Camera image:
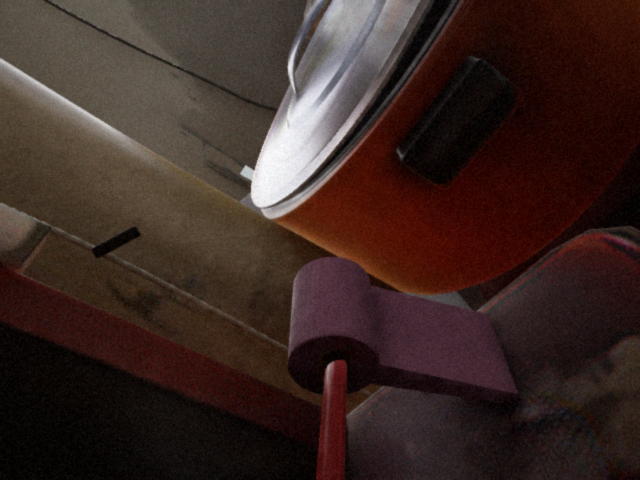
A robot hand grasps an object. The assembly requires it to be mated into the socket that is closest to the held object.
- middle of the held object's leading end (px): [335, 368]
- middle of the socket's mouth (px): [333, 367]
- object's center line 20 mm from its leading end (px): [332, 425]
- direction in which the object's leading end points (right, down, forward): [0.06, -0.68, 0.73]
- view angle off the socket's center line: 50.3°
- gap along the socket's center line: 9 mm
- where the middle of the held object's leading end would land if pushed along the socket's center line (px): [335, 347]
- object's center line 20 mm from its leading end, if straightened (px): [337, 421]
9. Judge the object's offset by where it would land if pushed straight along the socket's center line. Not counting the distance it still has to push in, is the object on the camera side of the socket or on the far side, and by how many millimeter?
On the camera side, 11 mm.
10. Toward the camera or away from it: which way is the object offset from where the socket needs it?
Toward
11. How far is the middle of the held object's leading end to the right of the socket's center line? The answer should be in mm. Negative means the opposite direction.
+1
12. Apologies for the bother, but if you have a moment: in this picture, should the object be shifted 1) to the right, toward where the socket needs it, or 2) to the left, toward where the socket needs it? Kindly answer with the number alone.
2
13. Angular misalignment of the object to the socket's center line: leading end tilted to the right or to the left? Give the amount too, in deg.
3.6° right
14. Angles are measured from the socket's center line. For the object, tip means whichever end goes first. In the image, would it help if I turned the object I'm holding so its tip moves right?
No
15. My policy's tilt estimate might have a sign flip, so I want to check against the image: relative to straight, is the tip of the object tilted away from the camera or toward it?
The tip is tilted toward the camera.
